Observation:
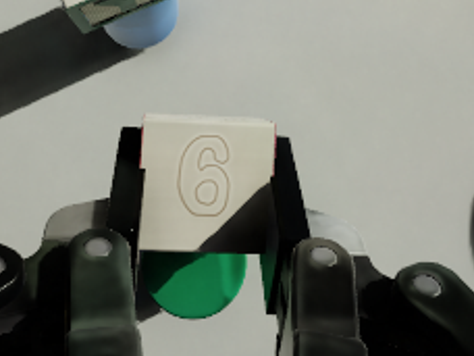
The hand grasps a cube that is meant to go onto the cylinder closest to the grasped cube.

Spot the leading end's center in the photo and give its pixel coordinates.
(198, 171)
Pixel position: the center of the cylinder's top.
(193, 261)
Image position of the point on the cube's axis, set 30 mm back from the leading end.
(206, 187)
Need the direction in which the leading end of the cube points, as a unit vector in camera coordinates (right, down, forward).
[-0.10, 0.09, 0.99]
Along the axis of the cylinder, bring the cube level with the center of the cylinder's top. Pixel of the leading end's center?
(198, 171)
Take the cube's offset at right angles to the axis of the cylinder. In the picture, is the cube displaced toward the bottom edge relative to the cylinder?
No
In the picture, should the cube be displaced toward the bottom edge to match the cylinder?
Yes
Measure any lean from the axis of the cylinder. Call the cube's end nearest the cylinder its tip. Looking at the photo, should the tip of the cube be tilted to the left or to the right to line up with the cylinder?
To the right.
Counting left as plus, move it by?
0.9 mm
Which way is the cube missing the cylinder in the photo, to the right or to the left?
It's missing it to the right.
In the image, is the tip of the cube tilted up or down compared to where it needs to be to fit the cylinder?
up
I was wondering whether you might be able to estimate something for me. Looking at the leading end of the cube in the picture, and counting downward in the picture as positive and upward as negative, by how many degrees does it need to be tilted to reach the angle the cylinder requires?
+8°
